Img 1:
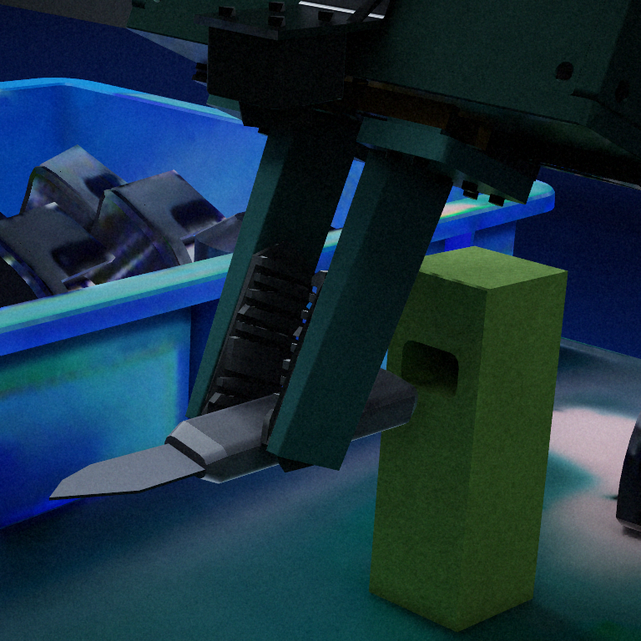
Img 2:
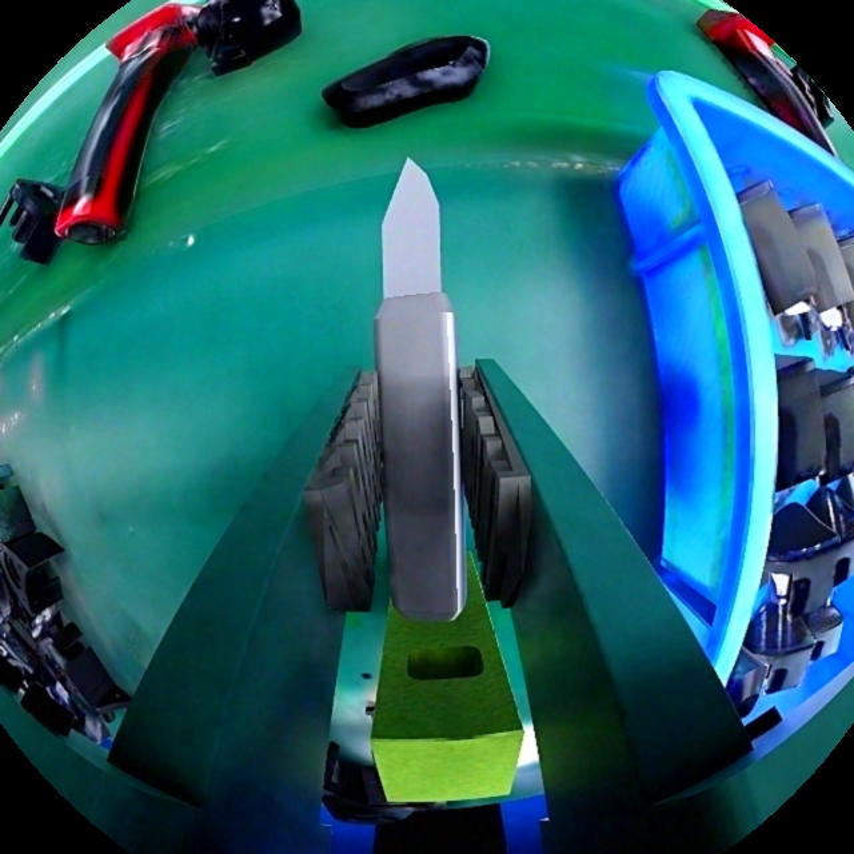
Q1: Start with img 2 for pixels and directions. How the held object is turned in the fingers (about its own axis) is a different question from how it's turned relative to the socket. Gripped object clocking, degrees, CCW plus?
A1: -10°
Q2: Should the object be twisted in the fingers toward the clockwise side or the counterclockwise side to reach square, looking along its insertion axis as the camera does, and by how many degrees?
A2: the counterclockwise side, 10 degrees
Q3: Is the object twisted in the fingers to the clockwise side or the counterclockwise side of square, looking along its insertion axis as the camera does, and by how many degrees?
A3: the clockwise side, 10 degrees
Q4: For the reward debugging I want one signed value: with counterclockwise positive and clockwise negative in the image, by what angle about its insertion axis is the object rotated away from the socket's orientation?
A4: -11°
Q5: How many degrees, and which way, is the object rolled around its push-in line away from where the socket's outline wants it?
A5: 11° clockwise.
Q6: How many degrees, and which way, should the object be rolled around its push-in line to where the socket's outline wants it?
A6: 11° counterclockwise.
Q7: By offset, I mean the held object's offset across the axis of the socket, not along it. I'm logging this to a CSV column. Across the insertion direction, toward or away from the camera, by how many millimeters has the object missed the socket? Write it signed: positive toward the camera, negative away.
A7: -2
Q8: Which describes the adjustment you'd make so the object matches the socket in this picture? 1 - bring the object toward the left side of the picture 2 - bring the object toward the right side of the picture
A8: 2
